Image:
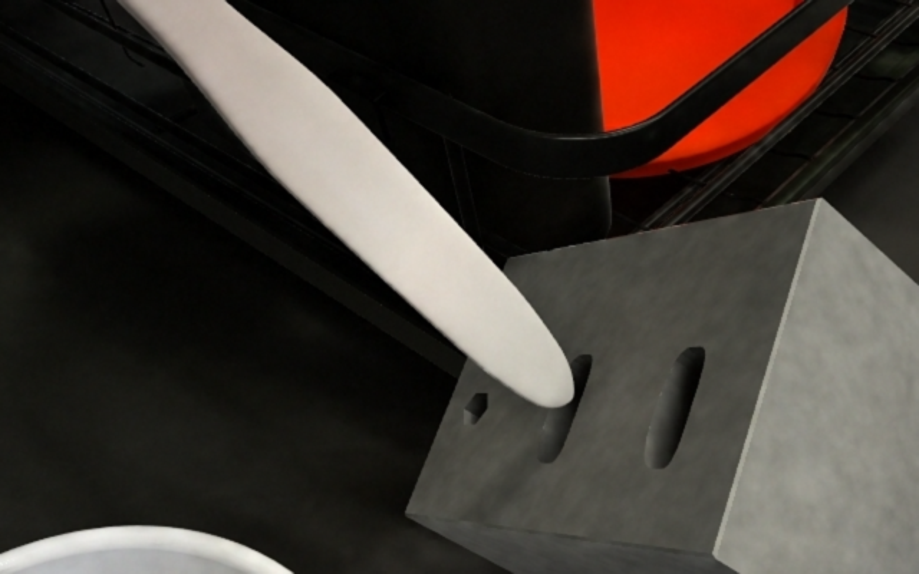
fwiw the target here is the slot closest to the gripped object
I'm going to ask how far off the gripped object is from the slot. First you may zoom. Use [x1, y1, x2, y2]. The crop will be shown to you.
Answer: [290, 100, 690, 500]
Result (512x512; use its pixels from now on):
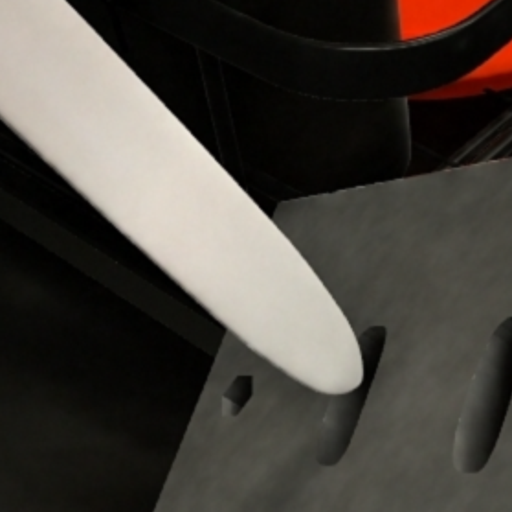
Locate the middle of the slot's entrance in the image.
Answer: (349, 394)
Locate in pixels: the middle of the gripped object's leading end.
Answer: (356, 381)
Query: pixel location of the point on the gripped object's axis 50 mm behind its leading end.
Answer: (92, 124)
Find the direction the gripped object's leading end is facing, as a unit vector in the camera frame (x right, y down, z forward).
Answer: [0.62, 0.60, 0.51]
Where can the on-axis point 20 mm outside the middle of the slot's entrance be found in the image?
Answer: (235, 320)
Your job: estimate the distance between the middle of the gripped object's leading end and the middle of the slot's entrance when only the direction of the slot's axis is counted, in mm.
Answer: 2.7 mm
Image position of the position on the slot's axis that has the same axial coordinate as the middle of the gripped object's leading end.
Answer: (334, 384)
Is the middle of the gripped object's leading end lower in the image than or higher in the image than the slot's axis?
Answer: Higher
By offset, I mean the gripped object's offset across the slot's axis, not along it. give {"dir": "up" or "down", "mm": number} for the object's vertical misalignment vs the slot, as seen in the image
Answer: {"dir": "up", "mm": 1.8}
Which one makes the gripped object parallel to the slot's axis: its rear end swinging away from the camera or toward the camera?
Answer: Away
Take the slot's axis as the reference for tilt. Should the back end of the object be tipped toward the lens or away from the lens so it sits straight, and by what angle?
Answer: Away from the lens, 4°
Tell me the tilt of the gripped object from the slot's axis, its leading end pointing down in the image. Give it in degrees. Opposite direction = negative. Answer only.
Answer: +9
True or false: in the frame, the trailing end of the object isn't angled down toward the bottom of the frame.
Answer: True
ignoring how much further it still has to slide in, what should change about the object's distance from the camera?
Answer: make it farther
